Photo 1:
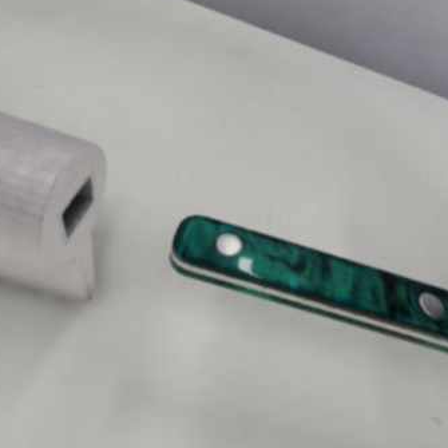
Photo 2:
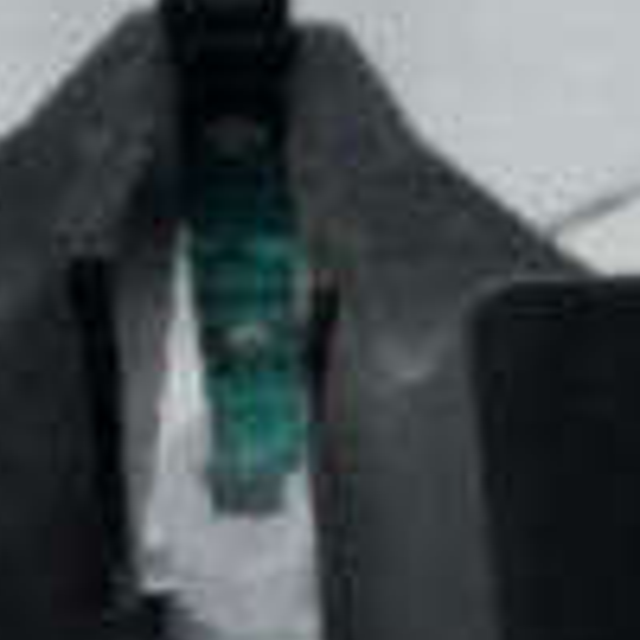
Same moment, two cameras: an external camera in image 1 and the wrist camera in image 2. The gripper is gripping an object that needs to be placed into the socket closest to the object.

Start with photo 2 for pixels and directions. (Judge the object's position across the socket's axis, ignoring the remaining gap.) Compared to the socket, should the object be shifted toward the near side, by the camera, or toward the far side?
Toward the far side, 4.0 mm.

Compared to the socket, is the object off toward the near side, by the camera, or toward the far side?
Toward the near side, 4.0 mm.

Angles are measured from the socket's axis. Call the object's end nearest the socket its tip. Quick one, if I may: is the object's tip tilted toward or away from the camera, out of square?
Away

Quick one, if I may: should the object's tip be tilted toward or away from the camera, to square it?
Toward

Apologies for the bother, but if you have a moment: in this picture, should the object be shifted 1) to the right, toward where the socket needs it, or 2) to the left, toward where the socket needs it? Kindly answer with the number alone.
2

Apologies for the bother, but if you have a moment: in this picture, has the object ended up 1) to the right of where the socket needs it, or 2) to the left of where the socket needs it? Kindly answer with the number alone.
1

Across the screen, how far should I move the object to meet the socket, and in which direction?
3.0 mm to the left

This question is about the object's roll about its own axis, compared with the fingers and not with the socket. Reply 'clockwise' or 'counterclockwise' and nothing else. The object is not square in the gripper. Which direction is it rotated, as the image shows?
counterclockwise
